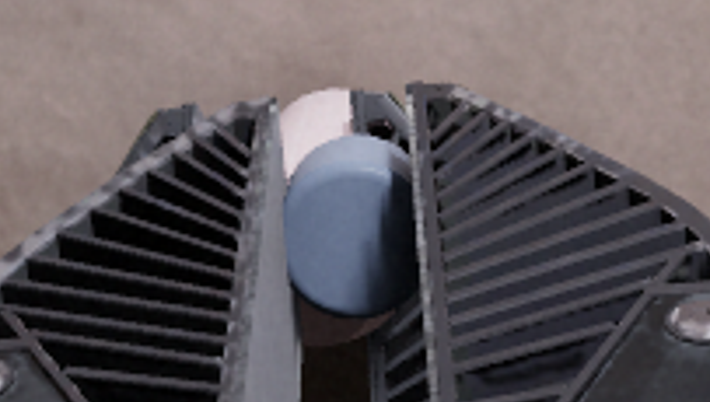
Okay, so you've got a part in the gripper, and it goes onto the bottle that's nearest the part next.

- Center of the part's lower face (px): (357, 206)
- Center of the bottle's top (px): (318, 291)
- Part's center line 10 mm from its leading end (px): (355, 229)
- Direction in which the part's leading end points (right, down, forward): [0.07, -0.02, 1.00]
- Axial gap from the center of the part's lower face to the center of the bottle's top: 0.10 cm
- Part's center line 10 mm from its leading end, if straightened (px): (356, 229)
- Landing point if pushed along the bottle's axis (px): (357, 204)
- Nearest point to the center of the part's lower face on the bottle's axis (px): (318, 294)
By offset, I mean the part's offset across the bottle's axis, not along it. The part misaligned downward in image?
No
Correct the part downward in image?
Yes
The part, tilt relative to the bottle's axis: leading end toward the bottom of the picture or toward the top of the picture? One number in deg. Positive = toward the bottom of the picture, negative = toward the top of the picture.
0
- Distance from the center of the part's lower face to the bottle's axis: 0.99 cm
